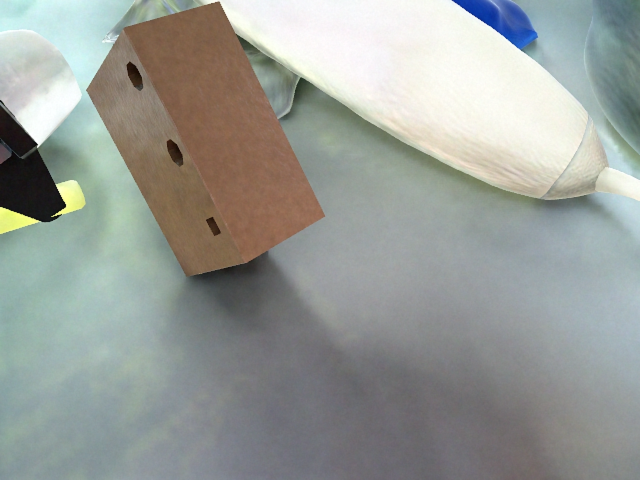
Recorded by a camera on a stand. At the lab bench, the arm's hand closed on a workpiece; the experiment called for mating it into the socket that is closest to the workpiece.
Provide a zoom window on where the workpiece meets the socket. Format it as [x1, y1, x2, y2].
[0, 90, 250, 340]
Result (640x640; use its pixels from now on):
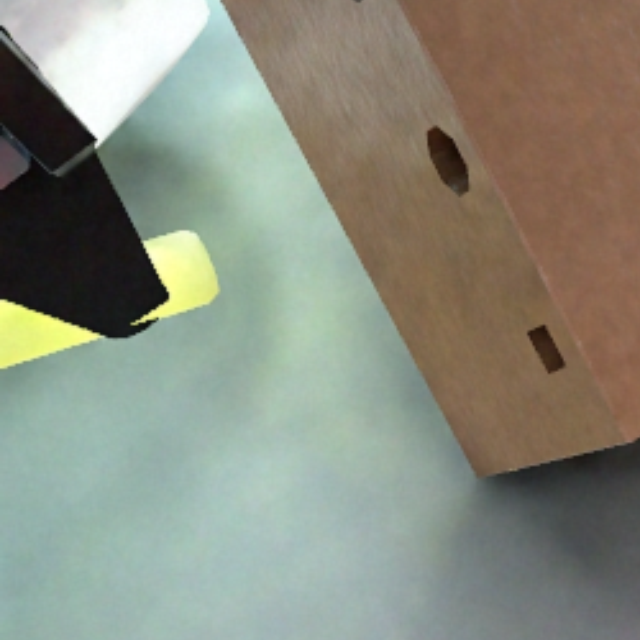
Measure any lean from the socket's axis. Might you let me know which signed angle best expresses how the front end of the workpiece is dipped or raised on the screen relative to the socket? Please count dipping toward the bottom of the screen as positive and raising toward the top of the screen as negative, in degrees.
+6.2°
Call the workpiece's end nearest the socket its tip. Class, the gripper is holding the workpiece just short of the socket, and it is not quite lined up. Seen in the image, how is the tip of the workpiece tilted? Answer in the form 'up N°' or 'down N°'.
down 6.2°
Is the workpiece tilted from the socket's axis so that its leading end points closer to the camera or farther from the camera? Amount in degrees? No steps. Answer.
Farther, 5.2°
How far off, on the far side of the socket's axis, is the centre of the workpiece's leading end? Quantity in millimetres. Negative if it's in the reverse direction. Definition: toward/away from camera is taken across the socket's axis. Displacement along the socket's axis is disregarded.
-0.1
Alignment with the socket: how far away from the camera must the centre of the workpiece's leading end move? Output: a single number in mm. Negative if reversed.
0.1
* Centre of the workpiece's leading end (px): (210, 262)
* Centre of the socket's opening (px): (447, 161)
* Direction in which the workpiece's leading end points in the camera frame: [0.70, -0.34, 0.63]
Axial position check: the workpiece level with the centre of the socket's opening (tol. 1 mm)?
No
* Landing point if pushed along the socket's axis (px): (448, 160)
